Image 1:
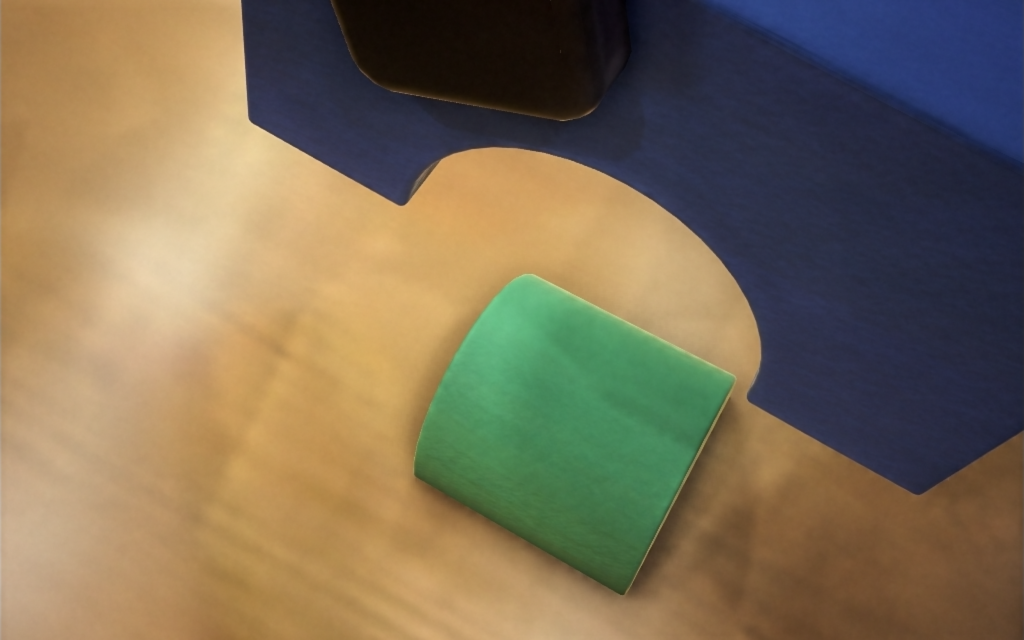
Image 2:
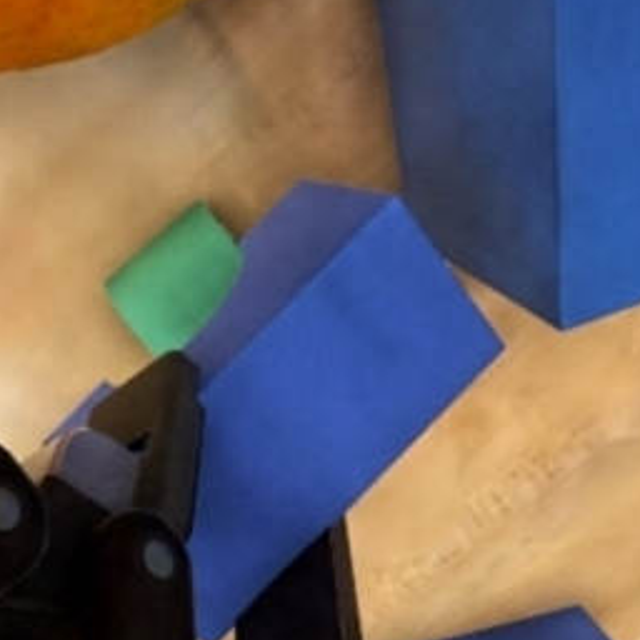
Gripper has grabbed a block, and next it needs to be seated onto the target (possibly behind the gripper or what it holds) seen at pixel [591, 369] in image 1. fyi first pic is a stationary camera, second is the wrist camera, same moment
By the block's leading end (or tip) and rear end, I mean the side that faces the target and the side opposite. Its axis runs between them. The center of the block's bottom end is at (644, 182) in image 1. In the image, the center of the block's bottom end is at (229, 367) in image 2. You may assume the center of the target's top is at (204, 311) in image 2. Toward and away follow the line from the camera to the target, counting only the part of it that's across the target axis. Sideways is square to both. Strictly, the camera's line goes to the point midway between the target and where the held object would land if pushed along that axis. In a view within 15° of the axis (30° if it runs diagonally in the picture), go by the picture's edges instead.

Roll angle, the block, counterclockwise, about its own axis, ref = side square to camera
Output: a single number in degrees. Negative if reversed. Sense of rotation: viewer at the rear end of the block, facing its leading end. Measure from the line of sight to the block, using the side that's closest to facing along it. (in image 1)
-4
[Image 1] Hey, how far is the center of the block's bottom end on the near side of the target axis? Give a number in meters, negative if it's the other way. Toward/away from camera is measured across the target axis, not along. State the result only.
-0.0015
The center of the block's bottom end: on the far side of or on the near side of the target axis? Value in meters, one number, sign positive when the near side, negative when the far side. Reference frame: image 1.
-0.0015
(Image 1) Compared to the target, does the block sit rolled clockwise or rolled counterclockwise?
Counterclockwise
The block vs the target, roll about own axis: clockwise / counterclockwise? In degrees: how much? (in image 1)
2° counterclockwise
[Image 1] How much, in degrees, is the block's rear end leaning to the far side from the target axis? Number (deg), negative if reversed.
-1
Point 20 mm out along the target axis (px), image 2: (218, 341)
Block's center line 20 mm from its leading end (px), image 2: (260, 401)
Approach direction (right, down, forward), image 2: [-0.25, -0.46, 0.85]
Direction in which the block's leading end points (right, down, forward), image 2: [-0.35, -0.34, 0.87]
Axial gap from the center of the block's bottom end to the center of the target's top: 0.0376 m
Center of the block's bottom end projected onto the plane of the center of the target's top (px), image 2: (201, 305)
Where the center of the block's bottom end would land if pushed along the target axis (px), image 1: (601, 361)
